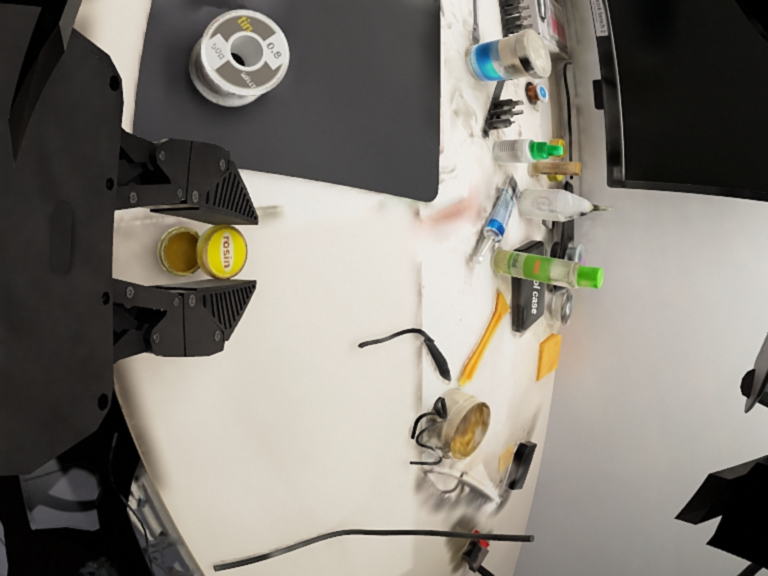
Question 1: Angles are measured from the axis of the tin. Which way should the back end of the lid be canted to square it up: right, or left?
It should be canted left.

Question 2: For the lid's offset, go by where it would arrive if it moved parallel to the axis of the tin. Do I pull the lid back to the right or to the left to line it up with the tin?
left

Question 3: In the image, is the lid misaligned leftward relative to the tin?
No

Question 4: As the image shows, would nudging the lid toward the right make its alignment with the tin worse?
Yes
